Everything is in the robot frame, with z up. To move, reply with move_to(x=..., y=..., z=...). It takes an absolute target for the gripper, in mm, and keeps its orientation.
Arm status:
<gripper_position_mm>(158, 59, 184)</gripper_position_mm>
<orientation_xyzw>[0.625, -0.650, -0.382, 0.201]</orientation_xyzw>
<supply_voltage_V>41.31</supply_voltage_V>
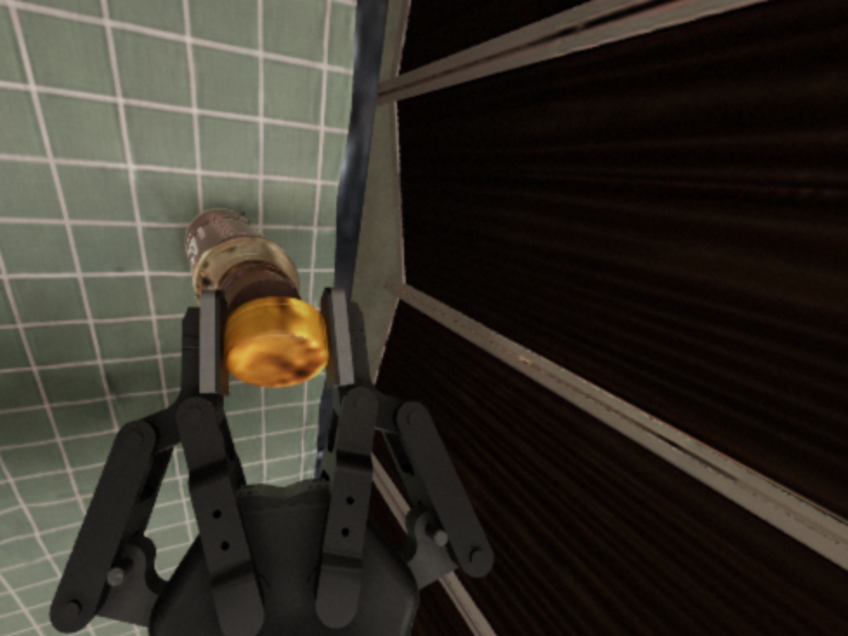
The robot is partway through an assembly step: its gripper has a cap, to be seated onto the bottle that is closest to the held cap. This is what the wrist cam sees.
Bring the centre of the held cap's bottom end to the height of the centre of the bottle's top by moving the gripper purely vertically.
move_to(x=158, y=59, z=171)
